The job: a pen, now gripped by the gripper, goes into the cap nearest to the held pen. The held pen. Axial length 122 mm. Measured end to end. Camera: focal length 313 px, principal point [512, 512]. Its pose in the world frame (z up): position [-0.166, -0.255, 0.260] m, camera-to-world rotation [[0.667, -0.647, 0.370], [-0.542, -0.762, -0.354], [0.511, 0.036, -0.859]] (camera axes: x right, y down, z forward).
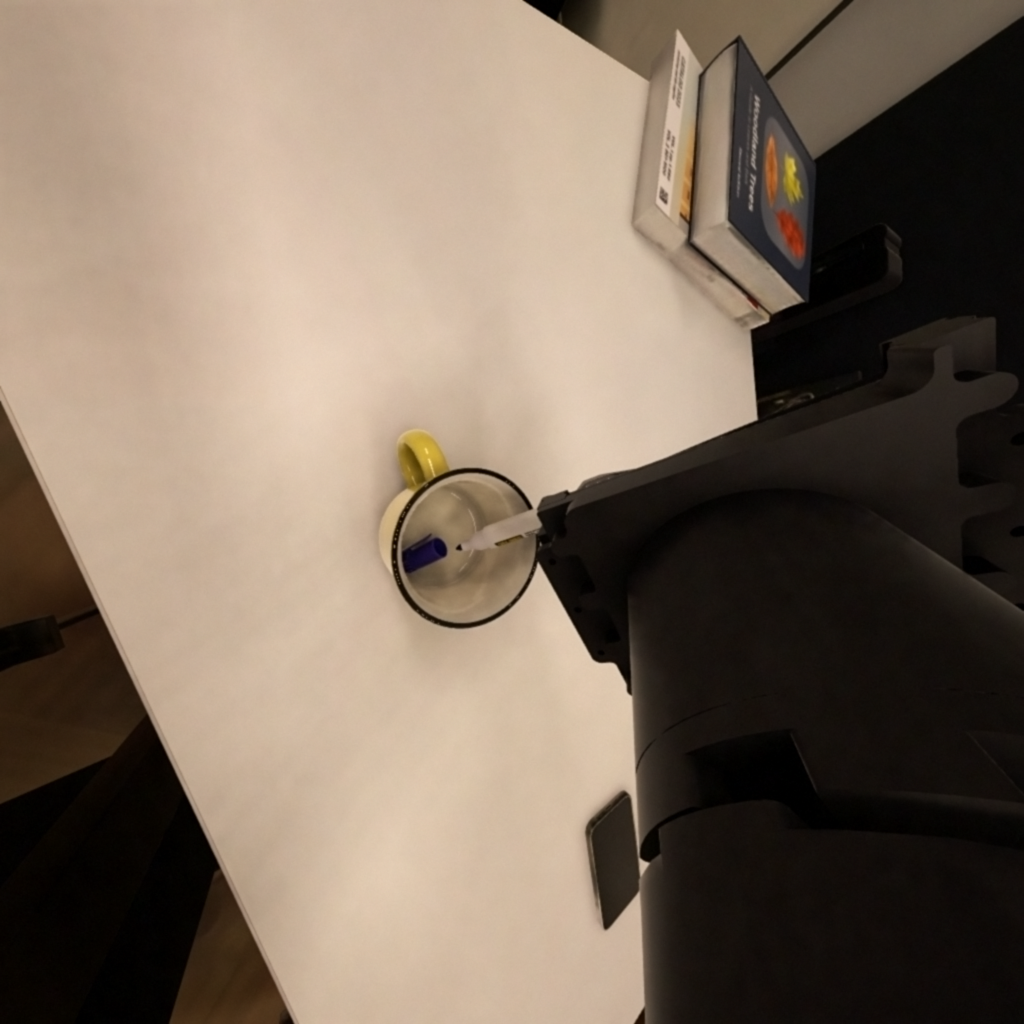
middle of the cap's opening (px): [440, 547]
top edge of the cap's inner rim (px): [436, 539]
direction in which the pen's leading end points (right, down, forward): [-0.84, 0.32, 0.43]
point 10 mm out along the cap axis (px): [450, 541]
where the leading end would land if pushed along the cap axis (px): [443, 555]
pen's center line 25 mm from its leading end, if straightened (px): [484, 534]
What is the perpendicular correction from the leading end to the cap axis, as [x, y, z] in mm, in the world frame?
[1.8, 5.5, -1.7]
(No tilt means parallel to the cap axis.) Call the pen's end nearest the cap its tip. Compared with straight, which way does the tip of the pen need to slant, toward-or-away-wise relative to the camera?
Toward the camera
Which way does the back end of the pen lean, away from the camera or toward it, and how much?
Toward the camera, 4 degrees.
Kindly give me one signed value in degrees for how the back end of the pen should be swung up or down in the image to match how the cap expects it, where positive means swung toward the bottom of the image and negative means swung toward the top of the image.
-6°
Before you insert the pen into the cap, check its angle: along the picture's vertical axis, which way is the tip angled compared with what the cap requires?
Up
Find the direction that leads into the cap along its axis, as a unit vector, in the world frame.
[-0.69, 0.00, -0.72]
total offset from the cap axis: 6.1 mm
